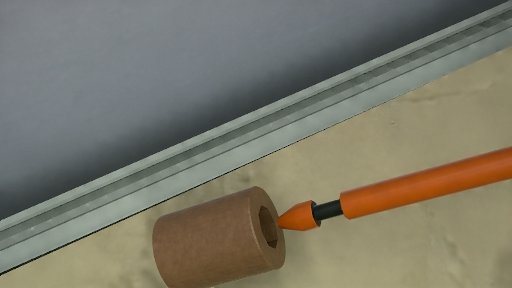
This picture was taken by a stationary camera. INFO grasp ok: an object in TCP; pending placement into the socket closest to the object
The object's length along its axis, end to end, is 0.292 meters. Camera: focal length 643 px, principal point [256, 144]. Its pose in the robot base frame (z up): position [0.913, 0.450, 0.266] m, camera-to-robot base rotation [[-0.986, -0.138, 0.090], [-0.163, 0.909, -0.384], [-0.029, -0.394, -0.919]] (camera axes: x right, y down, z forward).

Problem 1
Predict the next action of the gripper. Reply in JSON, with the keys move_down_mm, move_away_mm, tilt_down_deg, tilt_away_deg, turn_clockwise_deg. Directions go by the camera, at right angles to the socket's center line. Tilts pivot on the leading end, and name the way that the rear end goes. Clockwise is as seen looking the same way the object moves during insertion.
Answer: {"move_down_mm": 0.2, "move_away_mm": -0.2, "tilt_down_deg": -2, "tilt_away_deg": 2, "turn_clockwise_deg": 0}
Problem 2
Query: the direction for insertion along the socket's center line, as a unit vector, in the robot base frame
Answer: [0.87, 0.30, -0.38]
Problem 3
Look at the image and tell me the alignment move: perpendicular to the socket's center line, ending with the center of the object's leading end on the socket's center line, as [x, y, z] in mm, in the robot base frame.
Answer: [0.0, 0.3, 0.2]
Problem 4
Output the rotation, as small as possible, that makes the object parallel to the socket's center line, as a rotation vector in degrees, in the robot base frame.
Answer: [1, -1, 2]
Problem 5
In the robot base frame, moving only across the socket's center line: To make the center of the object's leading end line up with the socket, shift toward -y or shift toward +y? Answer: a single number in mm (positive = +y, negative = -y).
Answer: +0.3
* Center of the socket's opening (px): [268, 226]
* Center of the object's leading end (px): [278, 223]
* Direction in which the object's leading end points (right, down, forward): [-0.89, 0.28, 0.35]
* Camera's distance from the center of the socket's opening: 22.4 cm
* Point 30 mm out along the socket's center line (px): [350, 202]
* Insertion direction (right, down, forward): [-0.90, 0.31, 0.31]
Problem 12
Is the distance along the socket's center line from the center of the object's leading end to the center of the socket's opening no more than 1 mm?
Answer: No
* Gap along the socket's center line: 3.9 mm
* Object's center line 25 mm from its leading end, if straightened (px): [347, 203]
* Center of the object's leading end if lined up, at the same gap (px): [278, 223]
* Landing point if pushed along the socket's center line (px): [268, 226]
